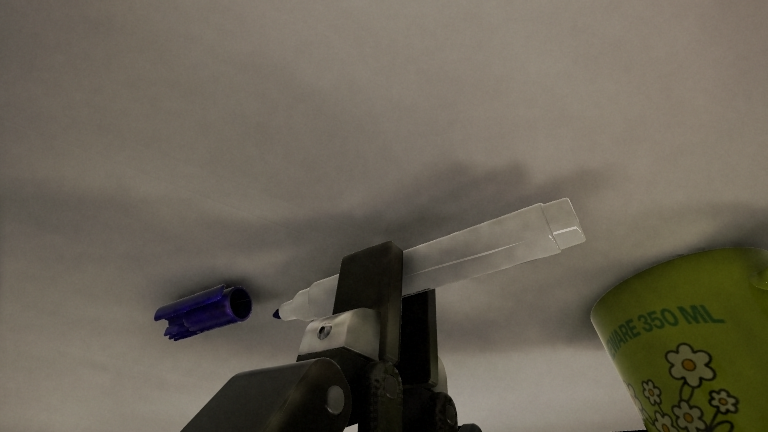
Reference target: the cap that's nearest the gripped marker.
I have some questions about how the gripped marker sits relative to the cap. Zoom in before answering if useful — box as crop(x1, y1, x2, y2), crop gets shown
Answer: crop(210, 260, 350, 400)
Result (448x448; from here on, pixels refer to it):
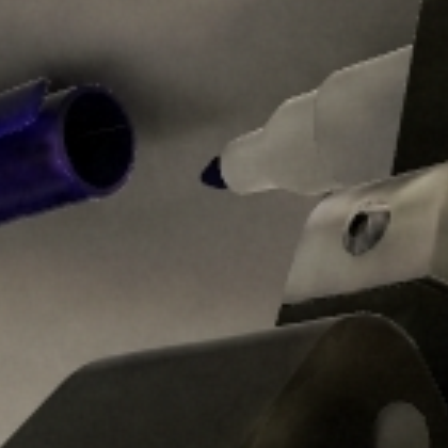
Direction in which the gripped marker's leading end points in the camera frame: [-0.81, 0.35, 0.47]
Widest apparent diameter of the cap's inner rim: 97 px
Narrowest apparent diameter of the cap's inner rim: 67 px
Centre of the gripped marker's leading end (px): x=203, y=178
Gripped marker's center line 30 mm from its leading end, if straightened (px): x=399, y=124

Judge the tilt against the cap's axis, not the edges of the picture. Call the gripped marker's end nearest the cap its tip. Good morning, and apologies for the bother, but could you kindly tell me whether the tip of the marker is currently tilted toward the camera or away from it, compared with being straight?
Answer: Away

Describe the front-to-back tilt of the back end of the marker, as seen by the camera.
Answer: Leaning toward the camera
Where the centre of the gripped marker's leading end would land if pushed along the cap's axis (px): x=128, y=199
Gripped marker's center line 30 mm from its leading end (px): x=366, y=126
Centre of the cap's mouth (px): x=98, y=139

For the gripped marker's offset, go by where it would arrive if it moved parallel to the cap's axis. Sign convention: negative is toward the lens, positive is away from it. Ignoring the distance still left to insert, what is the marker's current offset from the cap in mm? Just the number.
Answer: 3.3

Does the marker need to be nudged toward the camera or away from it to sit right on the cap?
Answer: Toward it
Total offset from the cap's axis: 9.5 mm
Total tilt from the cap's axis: 14.1°
